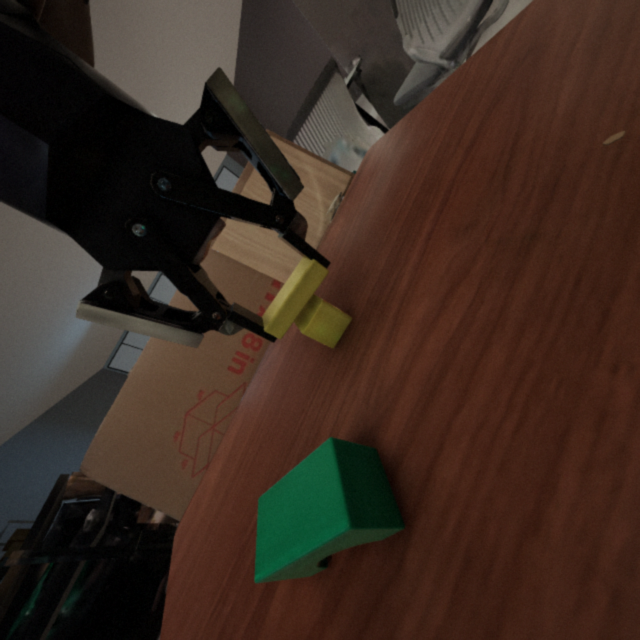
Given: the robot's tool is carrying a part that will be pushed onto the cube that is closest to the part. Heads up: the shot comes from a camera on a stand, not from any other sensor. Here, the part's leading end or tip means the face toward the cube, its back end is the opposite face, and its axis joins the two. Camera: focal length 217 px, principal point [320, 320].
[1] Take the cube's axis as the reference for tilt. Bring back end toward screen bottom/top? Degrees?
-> Toward screen bottom, 4°
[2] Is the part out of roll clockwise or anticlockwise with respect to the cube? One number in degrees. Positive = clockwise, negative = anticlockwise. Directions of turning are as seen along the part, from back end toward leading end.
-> 4
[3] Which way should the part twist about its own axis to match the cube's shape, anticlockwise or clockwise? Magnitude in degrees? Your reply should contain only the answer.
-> anticlockwise, 4°
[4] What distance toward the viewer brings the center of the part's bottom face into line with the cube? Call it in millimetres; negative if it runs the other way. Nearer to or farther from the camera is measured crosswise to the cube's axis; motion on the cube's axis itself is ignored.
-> 2.6
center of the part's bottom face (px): [300, 301]
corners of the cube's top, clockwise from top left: [310, 291], [323, 299], [302, 334], [292, 322]
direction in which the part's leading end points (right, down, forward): [0.75, 0.49, 0.44]
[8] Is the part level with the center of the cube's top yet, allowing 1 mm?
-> no
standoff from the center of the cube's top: 7.2 mm
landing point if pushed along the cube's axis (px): [308, 305]
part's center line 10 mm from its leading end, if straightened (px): [289, 295]
